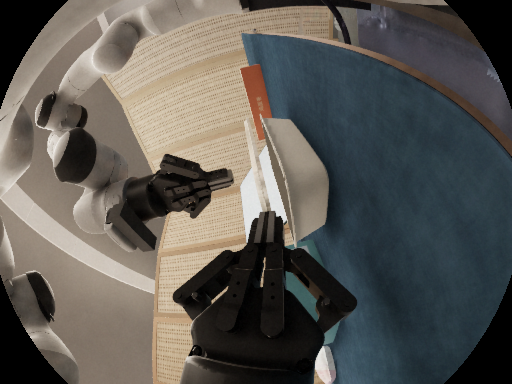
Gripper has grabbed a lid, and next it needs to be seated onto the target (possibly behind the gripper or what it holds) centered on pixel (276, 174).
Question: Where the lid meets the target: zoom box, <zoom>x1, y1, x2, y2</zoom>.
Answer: <zoom>140, 60, 390, 310</zoom>
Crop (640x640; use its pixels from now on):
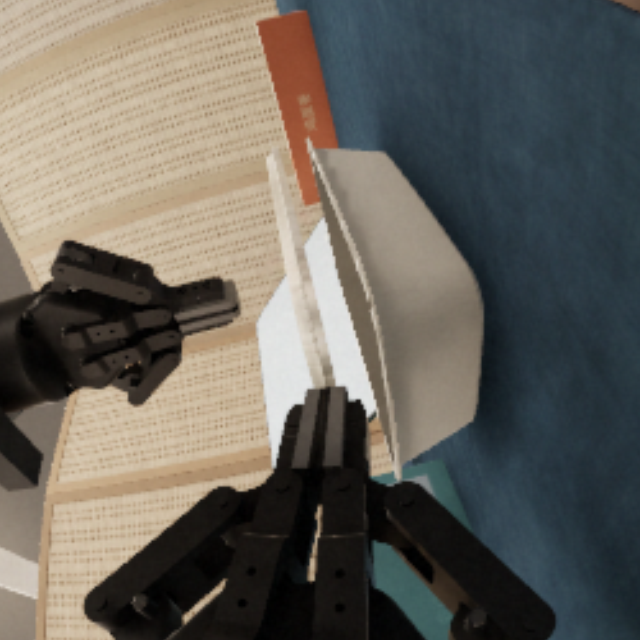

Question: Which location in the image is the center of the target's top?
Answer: (349, 291)

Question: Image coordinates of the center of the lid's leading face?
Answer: (314, 297)

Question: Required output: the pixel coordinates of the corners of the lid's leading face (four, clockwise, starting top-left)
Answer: (274, 132), (320, 311), (362, 507), (312, 291)

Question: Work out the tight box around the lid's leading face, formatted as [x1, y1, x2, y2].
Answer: [274, 132, 362, 507]

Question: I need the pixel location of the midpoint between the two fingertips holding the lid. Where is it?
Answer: (329, 418)

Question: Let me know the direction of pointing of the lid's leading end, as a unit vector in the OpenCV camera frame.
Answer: [0.97, -0.23, -0.05]

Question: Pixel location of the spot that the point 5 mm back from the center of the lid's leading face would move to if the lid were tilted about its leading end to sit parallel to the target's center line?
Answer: (305, 299)

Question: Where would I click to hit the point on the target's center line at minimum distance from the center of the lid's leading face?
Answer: (315, 300)

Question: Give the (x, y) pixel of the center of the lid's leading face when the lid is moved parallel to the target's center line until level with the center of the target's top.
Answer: (348, 288)

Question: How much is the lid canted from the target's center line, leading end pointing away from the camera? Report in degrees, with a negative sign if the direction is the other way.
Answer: 1
